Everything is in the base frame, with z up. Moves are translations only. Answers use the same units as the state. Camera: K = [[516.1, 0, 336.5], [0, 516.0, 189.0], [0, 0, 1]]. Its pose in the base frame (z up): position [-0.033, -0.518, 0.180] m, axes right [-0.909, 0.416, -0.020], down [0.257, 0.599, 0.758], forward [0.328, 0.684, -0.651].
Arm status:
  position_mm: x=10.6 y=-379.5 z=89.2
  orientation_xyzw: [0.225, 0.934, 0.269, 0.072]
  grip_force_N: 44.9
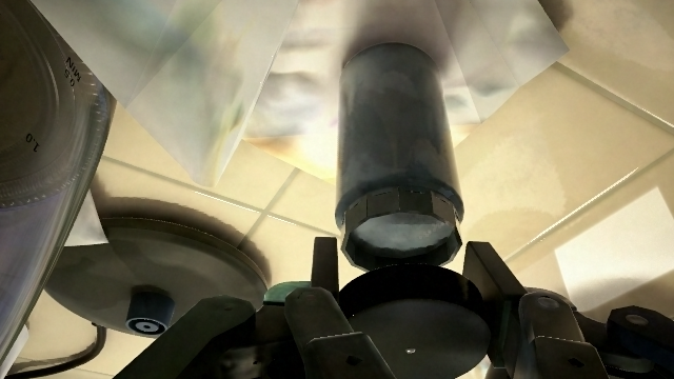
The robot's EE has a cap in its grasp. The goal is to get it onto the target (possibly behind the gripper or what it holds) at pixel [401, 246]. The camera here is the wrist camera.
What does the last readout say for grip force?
44.9 N

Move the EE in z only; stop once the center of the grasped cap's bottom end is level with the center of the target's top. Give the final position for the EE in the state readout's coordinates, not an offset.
x=10.6 y=-379.5 z=67.4
